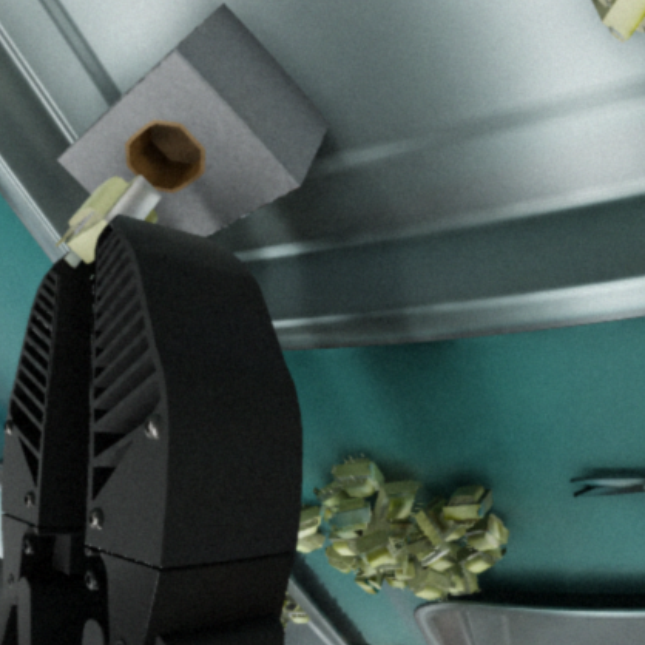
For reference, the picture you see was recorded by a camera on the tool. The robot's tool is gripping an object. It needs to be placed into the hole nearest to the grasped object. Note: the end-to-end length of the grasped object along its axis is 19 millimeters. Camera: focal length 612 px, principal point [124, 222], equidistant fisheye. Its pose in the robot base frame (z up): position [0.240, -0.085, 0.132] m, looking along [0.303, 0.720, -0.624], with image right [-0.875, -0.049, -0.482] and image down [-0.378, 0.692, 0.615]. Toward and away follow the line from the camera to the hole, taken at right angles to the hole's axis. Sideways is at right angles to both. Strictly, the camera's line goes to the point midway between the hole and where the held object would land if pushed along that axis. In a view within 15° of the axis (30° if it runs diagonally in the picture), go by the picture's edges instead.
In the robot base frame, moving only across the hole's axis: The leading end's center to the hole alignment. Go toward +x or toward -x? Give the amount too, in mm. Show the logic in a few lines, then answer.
Move to the right ≈ 0.1 mm, along [-0.91, 0.41, 0.00]
Move further from the camera ≈ -1.6 mm, along [0.41, 0.91, 0.00]
x: 0.1 × -0.91 + -1.6 × 0.41 = -0.7 mm
So: -x, 0.7 mm

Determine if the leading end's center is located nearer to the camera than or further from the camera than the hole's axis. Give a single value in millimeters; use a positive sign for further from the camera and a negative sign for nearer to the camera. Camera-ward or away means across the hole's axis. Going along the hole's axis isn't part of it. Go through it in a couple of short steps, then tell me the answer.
Leading end at [130, 198], hole at [163, 157]
Gap along the axis ≈ 14.6 mm
Pushed straight in, it lands at [160, 161]
Its miss has a component of 4.8 px further from the camera
Scale that way ≈ 3.07 px/mm
Offset = 4.8 / 3.07 = 1.6 mm
So: 1.6

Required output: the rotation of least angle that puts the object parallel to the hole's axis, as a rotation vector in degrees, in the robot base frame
[5, -2, 0]

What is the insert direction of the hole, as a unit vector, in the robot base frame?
[0.00, 0.00, -1.00]

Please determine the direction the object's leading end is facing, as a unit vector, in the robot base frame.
[-0.03, -0.08, -1.00]

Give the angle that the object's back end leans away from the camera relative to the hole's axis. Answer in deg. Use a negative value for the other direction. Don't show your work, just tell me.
5

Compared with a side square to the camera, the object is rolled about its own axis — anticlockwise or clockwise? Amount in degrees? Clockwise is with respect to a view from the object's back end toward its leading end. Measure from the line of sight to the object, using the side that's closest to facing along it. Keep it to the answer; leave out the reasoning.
Clockwise, 11°

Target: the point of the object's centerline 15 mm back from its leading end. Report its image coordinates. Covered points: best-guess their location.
[93, 245]

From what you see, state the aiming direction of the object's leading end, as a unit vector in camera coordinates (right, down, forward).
[0.51, -0.66, 0.55]

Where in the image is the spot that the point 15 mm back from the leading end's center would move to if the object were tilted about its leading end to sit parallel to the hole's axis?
[95, 242]

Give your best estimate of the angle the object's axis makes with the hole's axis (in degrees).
5°
